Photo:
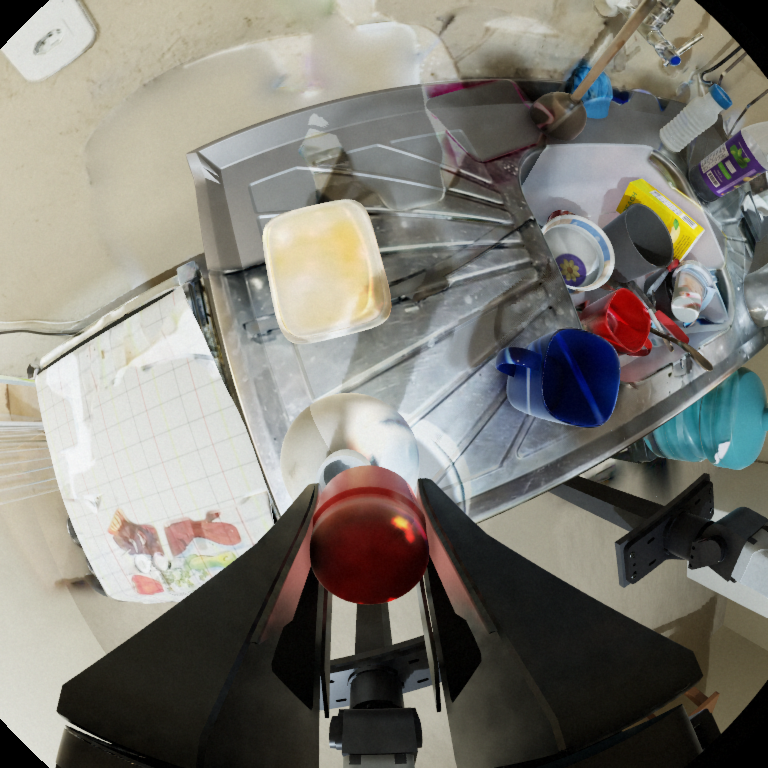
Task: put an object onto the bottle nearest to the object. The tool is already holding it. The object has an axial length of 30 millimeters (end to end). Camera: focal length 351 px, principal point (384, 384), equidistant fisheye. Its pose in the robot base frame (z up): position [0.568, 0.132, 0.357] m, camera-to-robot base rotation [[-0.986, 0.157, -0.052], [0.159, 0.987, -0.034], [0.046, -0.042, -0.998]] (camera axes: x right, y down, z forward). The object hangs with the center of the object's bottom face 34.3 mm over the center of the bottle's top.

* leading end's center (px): (368, 510)
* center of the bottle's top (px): (344, 484)
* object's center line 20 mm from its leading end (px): (369, 541)
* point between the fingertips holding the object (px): (367, 501)
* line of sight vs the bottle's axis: 14°
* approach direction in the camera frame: [-0.05, 0.04, 1.00]
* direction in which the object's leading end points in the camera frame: [-0.05, -0.01, 1.00]
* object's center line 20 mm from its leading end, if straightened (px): (368, 537)

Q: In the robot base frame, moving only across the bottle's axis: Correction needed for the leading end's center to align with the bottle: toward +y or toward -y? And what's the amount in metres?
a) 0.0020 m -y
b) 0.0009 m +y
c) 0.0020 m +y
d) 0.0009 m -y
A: d

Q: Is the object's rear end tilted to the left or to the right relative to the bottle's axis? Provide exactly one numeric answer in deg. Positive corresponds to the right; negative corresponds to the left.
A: 0

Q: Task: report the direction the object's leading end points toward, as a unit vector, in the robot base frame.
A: [0.00, -0.05, -1.00]

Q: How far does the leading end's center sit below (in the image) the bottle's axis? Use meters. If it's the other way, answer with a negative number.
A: -0.0005

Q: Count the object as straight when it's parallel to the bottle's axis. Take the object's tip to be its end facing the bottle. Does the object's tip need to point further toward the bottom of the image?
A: Yes

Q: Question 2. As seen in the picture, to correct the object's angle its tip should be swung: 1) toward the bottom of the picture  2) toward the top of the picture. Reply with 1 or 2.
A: 1

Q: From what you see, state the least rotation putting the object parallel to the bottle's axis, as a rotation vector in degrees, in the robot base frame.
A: [3, 0, 0]
